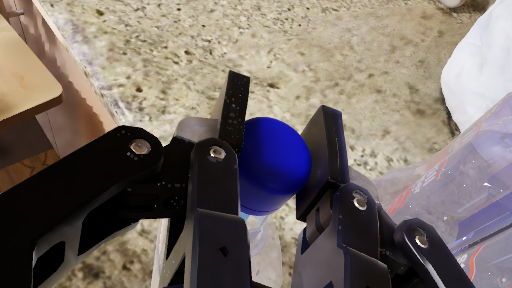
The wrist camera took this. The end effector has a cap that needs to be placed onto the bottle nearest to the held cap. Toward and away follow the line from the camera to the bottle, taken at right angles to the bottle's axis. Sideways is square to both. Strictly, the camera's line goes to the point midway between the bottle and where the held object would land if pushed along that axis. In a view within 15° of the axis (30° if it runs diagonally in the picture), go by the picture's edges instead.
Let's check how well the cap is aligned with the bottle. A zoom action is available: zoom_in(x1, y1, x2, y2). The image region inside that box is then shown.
zoom_in(150, 130, 290, 270)
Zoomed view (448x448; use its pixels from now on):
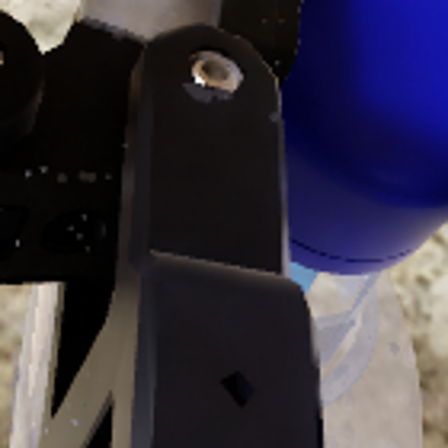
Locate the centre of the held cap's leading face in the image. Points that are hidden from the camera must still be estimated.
(327, 155)
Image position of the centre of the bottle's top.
(297, 247)
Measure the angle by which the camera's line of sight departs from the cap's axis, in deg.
36°
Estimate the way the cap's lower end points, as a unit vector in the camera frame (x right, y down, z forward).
[-0.38, 0.53, 0.76]
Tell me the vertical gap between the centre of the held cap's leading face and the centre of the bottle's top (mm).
25.6 mm
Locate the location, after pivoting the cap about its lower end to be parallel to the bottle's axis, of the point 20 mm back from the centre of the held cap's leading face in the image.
(374, 60)
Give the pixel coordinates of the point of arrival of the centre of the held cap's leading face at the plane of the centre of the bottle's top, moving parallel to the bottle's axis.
(280, 249)
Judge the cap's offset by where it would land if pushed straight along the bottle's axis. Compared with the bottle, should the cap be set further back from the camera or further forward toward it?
Further back
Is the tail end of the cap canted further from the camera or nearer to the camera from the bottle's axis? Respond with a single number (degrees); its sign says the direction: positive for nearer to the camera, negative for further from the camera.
-4
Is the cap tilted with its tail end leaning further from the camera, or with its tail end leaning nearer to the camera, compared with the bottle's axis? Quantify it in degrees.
further, 4°
